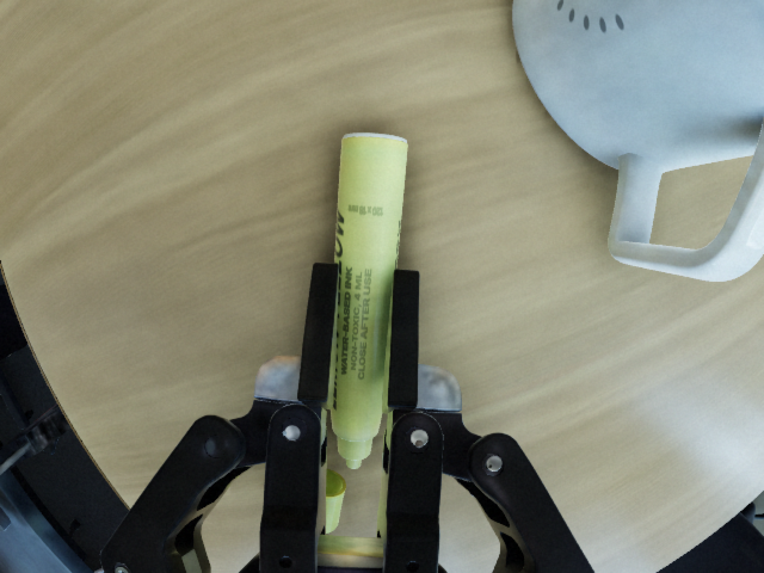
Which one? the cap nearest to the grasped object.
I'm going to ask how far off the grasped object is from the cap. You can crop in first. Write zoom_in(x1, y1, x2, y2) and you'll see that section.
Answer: zoom_in(270, 380, 400, 510)
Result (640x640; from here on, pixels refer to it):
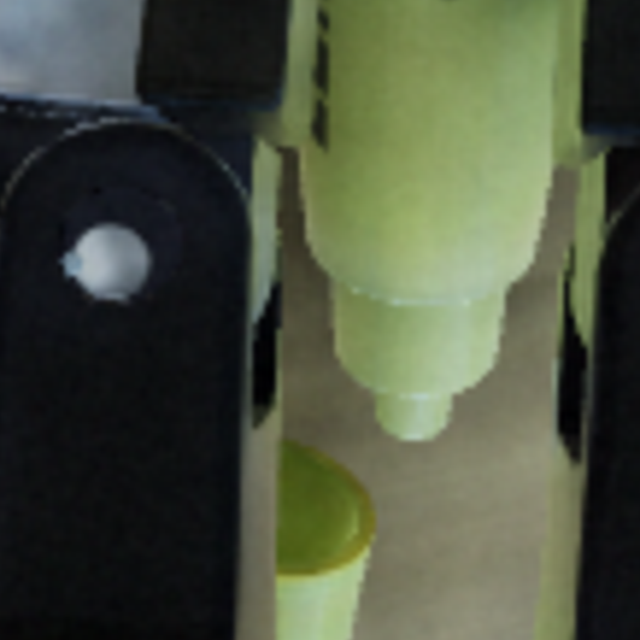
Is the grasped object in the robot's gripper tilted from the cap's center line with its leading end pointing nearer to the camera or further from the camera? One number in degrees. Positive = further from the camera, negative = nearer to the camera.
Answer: +3
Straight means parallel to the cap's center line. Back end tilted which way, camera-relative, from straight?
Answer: Toward the camera.
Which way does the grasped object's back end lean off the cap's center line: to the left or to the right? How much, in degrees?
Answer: 11° left
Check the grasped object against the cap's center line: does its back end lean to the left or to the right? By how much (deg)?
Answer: 11° left
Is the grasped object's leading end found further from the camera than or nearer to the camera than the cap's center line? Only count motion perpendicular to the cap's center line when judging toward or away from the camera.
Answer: Further
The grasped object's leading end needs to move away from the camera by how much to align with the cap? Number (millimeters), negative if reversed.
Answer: -2.6
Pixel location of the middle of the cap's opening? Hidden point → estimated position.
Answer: (275, 502)
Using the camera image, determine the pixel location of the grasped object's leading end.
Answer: (410, 436)
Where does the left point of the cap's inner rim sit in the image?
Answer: (194, 477)
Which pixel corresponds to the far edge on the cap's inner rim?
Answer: (293, 451)
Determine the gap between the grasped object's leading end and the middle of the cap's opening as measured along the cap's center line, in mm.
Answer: 8.4
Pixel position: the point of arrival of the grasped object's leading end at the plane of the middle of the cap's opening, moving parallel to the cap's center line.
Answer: (386, 512)
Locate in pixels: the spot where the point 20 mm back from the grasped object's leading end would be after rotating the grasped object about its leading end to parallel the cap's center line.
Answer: (475, 231)
